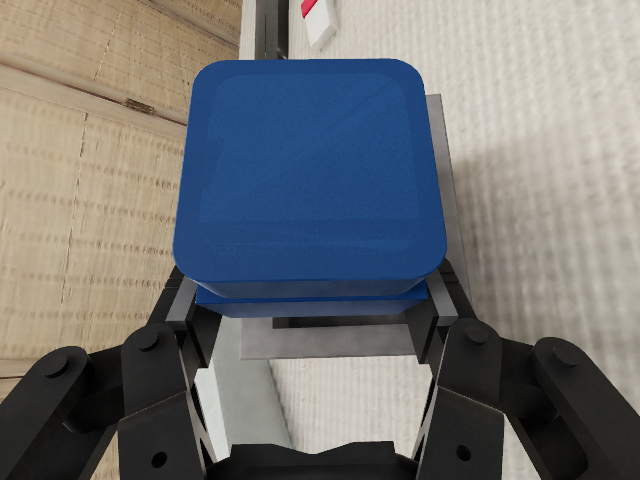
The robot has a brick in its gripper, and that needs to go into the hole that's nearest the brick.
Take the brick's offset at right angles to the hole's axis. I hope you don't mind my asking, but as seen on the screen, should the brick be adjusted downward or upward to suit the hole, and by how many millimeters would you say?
Downward, 2.8 mm
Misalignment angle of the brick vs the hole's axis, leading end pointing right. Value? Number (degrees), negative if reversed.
-6
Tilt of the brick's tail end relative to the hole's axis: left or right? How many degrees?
Right, 6 deg
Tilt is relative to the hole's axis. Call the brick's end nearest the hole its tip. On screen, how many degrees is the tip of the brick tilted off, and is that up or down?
4°, down
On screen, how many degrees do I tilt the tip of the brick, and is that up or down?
4°, up
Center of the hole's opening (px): (344, 249)
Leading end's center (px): (312, 236)
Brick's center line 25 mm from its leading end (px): (311, 212)
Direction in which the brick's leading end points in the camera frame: [0.00, 0.32, 0.95]
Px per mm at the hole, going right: 2.3
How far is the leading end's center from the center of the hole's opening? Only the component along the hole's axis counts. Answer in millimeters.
Hard to tell when looking along the axis: probably 5 to 20 mm. A look from the side would settle it.
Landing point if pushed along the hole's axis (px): (316, 244)
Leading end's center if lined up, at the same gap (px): (343, 242)
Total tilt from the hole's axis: 7 deg
